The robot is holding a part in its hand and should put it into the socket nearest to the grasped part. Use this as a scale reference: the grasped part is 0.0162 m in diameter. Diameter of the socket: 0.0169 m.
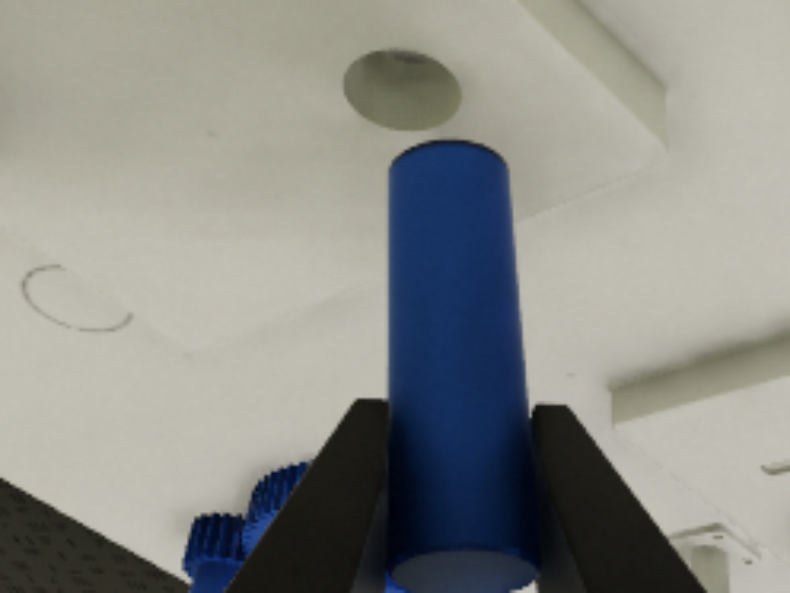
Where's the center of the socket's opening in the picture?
(401, 92)

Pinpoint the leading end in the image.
(448, 171)

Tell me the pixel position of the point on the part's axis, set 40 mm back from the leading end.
(460, 483)

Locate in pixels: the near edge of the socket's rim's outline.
(406, 51)

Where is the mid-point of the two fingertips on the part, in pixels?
(469, 421)

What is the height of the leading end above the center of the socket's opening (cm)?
1.24 cm

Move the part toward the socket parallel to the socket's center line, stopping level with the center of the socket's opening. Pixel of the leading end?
(457, 102)

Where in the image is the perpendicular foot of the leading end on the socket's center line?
(389, 161)

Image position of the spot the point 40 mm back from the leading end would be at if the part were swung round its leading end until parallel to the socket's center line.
(410, 466)

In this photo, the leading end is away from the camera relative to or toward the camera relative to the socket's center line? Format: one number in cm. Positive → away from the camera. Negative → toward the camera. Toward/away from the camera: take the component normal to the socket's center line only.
0.02

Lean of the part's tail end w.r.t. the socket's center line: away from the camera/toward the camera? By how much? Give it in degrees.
Away, 4°

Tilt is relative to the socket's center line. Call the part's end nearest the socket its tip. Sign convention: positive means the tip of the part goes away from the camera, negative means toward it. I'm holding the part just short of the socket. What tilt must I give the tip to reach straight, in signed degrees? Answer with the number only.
4

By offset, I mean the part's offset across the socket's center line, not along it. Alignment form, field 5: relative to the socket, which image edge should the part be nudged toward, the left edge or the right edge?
Left edge

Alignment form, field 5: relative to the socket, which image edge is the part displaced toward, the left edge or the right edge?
Right edge

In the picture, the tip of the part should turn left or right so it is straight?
right

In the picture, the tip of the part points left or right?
left
